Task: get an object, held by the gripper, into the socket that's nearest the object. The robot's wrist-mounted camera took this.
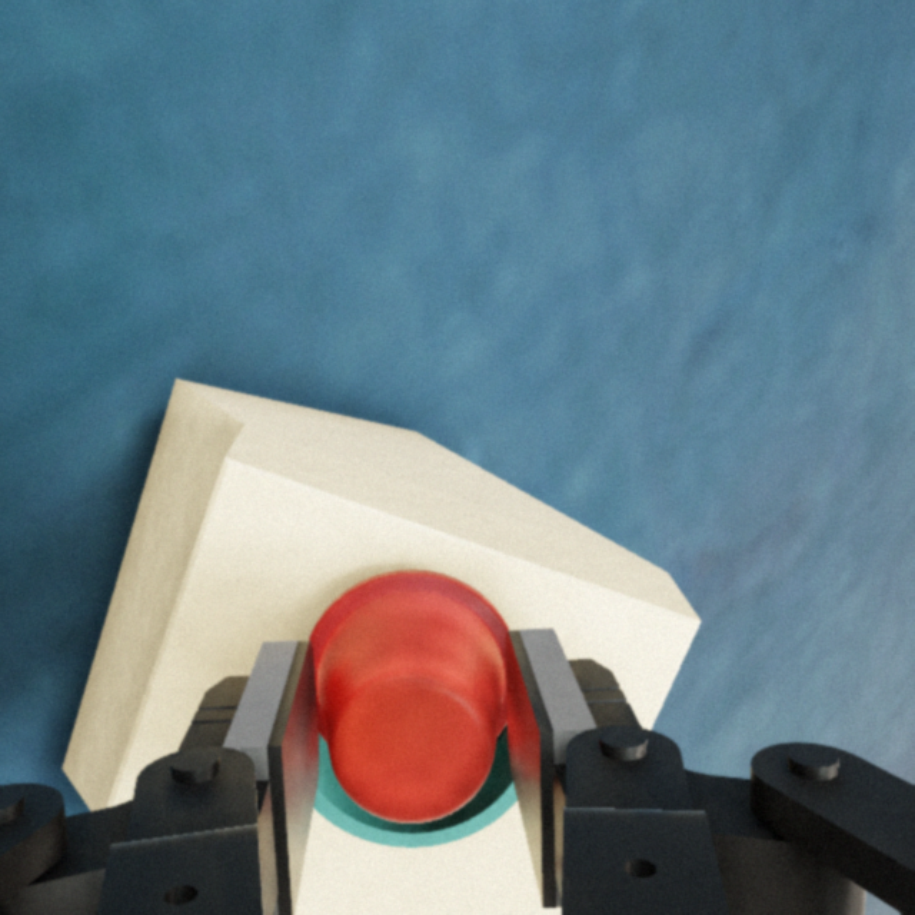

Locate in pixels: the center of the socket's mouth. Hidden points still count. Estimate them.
[414, 732]
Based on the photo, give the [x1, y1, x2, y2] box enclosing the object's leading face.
[302, 568, 518, 771]
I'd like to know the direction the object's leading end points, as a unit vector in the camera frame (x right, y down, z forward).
[-0.05, -0.20, 0.98]
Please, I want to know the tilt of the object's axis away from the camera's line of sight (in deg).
23
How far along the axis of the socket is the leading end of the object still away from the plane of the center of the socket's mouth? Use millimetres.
4.7 mm
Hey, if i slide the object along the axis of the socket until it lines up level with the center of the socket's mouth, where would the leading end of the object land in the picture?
[410, 659]
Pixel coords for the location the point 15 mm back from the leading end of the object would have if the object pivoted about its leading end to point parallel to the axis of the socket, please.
[412, 719]
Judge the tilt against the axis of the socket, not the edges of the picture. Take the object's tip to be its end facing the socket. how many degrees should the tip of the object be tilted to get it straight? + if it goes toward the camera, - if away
+3°
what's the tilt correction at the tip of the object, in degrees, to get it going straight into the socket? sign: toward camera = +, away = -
+3°
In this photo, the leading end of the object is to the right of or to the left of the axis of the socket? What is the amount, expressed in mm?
0.3 mm left
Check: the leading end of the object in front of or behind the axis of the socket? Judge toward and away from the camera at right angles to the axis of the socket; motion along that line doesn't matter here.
In front
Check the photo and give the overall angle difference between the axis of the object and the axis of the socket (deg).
3
